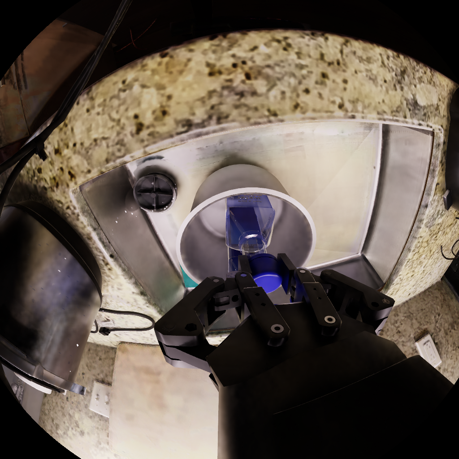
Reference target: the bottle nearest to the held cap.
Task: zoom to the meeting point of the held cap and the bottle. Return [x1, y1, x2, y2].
[210, 200, 310, 300]
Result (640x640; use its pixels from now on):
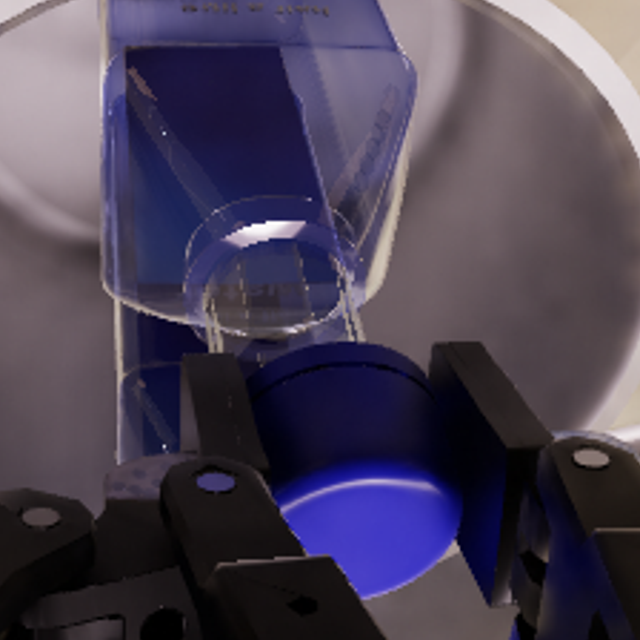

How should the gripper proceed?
Shift the held cap 4.4 mm left and 7.2 mm away from the camera. Then guide it straight on.

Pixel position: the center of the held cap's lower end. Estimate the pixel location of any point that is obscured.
x=329, y=423

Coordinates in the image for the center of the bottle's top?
x=292, y=380

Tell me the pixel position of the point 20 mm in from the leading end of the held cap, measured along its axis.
x=351, y=529

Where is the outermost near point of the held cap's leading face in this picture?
x=315, y=344

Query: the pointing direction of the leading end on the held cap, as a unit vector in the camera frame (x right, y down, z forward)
[-0.03, -0.56, 0.83]

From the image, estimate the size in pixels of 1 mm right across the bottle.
6.3

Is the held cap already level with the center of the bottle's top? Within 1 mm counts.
no

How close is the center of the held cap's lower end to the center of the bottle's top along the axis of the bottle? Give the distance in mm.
17.1 mm

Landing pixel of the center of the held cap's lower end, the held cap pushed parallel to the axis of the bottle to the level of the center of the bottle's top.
x=312, y=343

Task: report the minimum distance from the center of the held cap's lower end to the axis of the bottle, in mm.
8.4 mm
